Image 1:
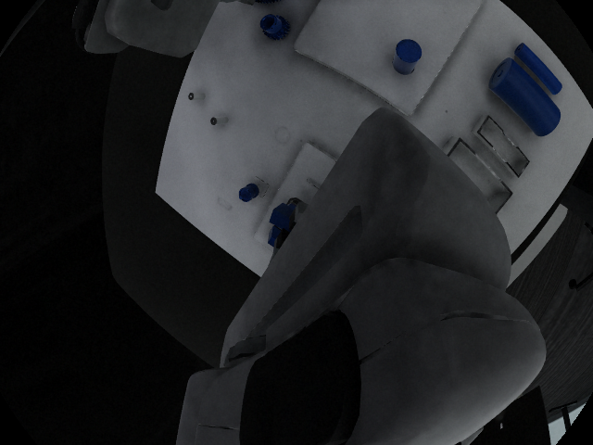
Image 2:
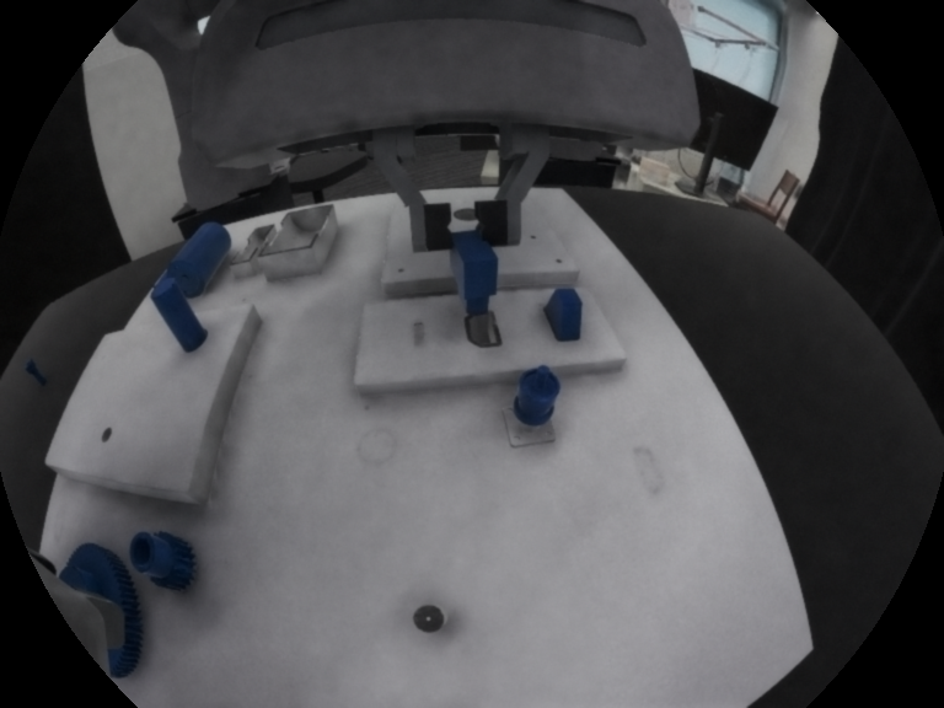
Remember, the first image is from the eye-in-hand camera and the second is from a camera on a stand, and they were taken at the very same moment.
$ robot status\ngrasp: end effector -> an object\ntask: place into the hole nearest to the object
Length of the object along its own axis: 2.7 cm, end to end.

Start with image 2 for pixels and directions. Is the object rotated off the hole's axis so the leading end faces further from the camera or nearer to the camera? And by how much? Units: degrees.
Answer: further, 2 deg
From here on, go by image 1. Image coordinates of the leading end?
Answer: [296, 210]
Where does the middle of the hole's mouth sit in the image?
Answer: [299, 207]
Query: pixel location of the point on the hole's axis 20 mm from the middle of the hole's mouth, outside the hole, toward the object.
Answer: [291, 216]
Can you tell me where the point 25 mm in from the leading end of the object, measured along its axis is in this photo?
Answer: [284, 221]
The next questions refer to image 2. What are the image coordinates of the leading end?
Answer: [471, 301]
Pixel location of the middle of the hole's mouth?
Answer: [481, 327]
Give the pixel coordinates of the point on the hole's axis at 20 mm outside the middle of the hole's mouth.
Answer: [483, 291]
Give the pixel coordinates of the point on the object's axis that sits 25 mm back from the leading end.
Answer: [473, 249]
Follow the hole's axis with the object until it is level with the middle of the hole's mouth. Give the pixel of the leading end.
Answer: [471, 327]
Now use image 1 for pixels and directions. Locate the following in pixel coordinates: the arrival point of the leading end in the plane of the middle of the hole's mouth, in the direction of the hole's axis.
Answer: [302, 204]
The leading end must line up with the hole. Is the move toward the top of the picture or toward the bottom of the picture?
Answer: down
